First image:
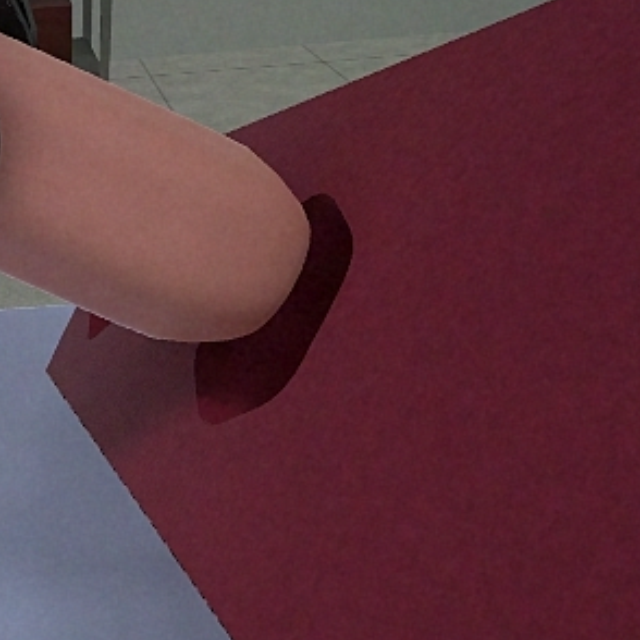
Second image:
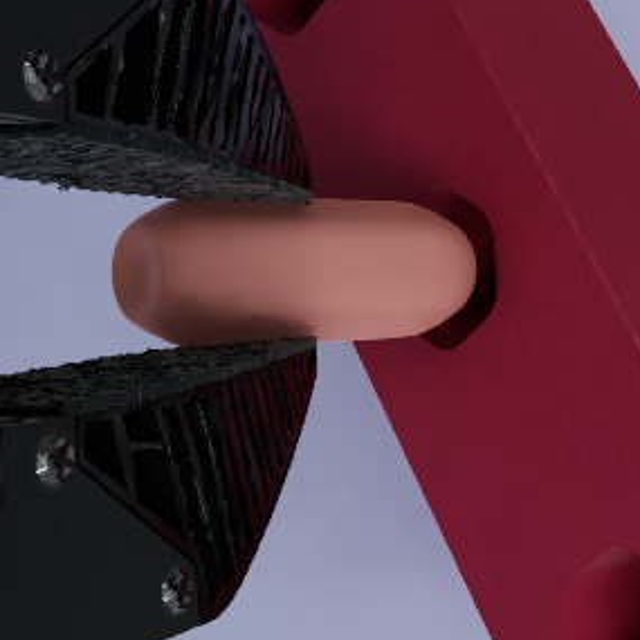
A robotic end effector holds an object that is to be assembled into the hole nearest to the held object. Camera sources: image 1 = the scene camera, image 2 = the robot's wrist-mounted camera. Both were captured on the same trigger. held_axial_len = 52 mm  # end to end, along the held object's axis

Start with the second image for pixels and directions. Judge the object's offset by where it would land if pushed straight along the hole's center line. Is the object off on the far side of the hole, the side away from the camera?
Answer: No
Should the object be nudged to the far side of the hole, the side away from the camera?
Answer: Yes
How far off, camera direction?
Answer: 3.9 mm too close to the camera.
